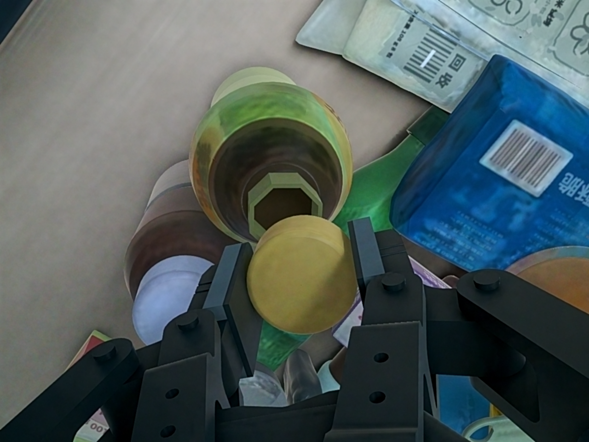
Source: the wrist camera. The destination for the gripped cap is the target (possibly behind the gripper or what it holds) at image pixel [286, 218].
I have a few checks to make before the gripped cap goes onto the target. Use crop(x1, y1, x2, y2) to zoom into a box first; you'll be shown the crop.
crop(200, 170, 380, 350)
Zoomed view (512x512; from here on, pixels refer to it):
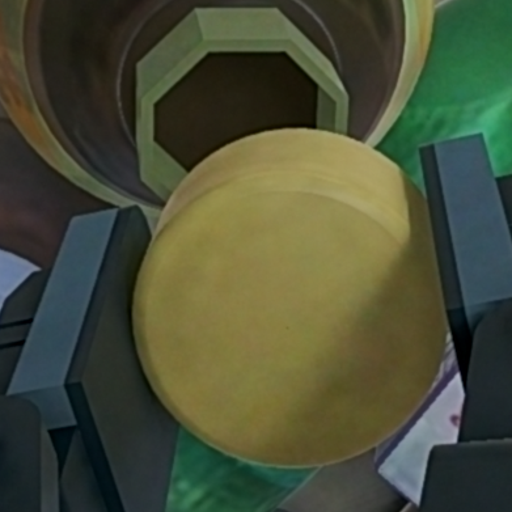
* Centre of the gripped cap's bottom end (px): (299, 268)
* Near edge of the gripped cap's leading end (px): (260, 129)
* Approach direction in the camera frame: [-0.12, -0.35, 0.93]
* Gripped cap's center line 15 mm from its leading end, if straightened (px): (320, 335)
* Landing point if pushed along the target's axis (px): (275, 193)
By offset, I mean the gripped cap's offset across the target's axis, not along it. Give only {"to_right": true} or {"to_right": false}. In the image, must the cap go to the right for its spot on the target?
{"to_right": false}
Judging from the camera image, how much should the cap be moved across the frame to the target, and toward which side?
2 mm toward the left
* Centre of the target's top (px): (244, 138)
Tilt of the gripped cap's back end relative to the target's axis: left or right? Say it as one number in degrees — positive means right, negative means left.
-9
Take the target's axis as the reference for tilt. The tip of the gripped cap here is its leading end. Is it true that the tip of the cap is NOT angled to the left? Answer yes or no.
yes
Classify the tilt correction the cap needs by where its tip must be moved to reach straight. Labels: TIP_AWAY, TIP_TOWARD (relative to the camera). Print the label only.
TIP_TOWARD
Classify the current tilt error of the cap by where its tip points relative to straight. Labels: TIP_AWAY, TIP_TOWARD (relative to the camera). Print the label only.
TIP_AWAY
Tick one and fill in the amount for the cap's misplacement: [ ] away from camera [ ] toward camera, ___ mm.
Away from camera, 8 mm
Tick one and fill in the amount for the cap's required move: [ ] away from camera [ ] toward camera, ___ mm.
Toward camera, 8 mm
